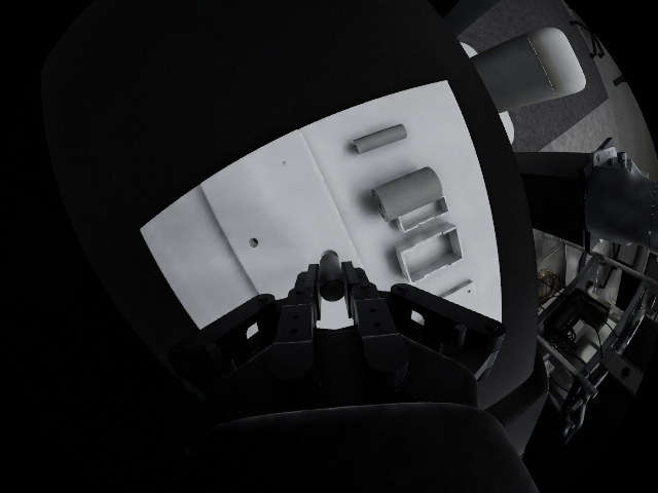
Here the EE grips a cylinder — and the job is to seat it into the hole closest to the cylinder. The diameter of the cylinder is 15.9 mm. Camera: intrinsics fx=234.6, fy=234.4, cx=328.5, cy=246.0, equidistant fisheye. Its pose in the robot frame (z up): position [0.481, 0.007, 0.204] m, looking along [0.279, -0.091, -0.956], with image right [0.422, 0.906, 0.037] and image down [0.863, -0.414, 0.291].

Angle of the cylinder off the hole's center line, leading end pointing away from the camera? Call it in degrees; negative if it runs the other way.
0.6

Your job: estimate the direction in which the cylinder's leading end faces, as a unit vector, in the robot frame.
[0.01, 0.00, -1.00]

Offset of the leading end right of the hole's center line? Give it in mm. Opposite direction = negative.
0

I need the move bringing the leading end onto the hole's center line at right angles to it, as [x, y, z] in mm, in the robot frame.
[7.0, -2.2, 0.0]

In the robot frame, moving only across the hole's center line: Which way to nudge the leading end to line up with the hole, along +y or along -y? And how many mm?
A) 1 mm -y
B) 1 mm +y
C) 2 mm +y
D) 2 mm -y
D

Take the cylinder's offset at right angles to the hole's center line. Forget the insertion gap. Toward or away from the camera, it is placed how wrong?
Too much toward the camera
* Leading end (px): (329, 262)
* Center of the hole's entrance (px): (329, 258)
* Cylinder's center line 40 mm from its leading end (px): (331, 284)
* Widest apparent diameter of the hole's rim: 18 px
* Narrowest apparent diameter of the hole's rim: 17 px
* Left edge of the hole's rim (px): (320, 259)
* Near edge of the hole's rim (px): (328, 250)
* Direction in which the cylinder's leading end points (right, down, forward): [-0.04, -0.28, 0.96]

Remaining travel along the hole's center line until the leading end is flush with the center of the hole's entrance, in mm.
Unclear at this size: probably 15 to 38 mm. A closer look would settle it.
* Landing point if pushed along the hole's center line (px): (328, 251)
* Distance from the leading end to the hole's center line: 7 mm
